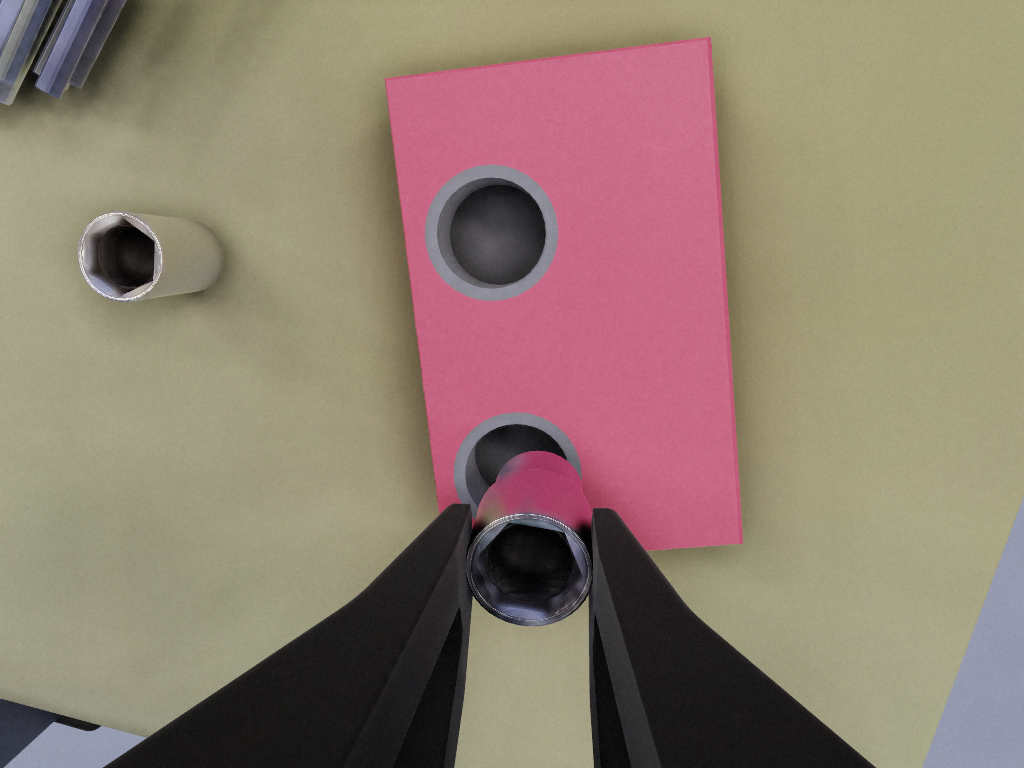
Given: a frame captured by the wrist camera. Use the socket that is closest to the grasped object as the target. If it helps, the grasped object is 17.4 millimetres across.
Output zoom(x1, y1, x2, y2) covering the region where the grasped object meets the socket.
zoom(380, 330, 680, 630)
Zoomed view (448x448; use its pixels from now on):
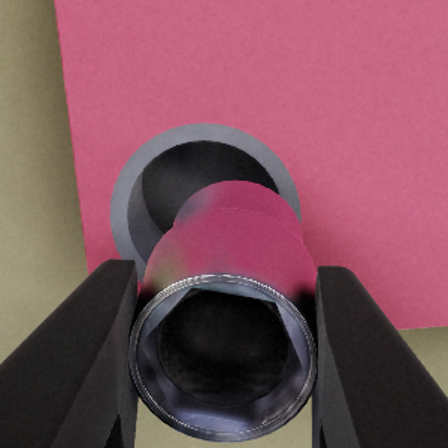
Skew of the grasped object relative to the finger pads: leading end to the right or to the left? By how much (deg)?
Right, 1.7 deg
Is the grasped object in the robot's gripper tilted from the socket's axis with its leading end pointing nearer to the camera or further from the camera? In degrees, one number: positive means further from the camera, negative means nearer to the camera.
-8.9
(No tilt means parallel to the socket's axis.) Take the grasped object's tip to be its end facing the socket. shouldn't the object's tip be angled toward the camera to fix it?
no
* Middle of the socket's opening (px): (204, 216)
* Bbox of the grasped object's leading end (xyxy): [172, 179, 302, 297]
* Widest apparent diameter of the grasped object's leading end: 131 px
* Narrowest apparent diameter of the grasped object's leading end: 118 px
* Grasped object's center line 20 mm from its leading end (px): (225, 333)
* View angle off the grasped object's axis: 26.0 deg
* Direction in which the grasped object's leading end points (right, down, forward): [0.09, -0.31, 0.95]
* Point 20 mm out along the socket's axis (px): (192, 272)
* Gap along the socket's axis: 8 mm
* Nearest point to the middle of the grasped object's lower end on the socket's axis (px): (200, 237)
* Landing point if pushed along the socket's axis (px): (239, 218)
